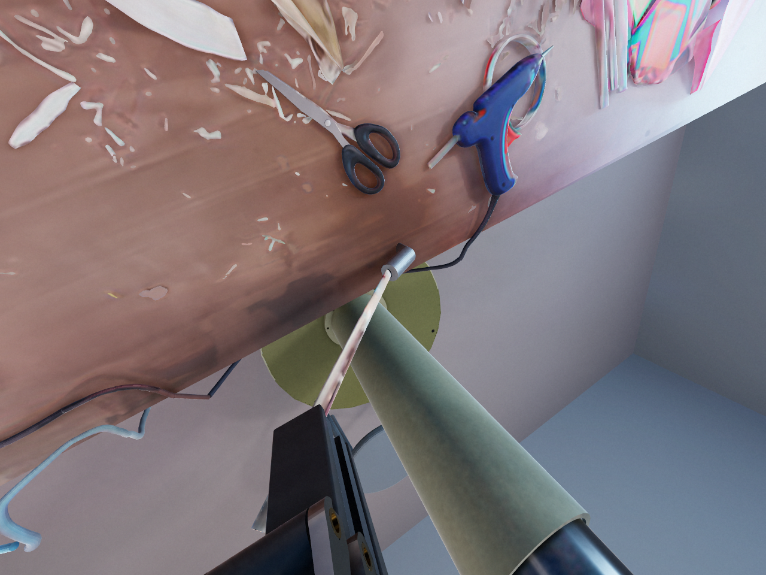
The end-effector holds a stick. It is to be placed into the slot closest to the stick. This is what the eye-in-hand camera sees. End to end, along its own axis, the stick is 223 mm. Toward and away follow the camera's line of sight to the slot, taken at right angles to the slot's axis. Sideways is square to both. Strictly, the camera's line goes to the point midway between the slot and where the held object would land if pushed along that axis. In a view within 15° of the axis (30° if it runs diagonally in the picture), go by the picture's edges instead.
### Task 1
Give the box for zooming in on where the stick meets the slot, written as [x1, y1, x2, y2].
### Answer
[320, 220, 420, 320]
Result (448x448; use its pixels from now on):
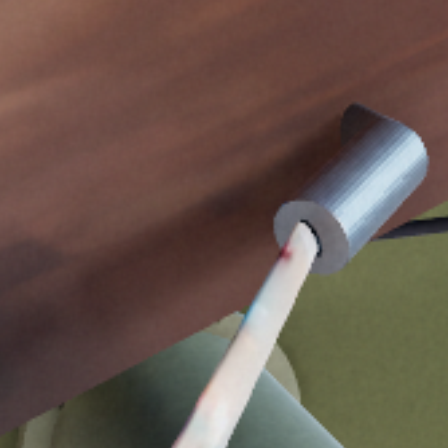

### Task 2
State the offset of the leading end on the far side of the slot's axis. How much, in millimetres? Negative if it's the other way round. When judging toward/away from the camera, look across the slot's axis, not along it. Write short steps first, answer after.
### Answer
Leading end at [307, 236], slot at [310, 238]
Gap along the axis ≈ 2.9 mm
Pushed straight in, it lands at [313, 230]
Its miss has a component of 7.0 px nearer to the camera
Scale that way ≈ 3.04 px/mm
Offset = 7.0 / 3.04 = 2.3 mm
=> -2.3

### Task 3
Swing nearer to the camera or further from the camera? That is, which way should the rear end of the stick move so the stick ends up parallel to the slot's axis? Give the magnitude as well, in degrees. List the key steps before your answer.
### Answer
Leading end at [307, 236]
50 mm back along its center line: [255, 343]
If it were straight, that would be at [192, 353]
The difference has a component of 42.2 px nearer to the camera
At about 3.12 px/mm, that's 42.2 / 3.12 = 13.5 mm
Its rear end leans asin(13.5 / 50) = 16° that way, so its leading end points further from the camera
=> Further, 16°

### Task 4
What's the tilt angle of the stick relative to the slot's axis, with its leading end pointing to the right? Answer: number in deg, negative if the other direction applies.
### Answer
-9
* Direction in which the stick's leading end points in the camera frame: [0.23, -0.48, 0.85]
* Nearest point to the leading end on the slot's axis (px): [305, 244]
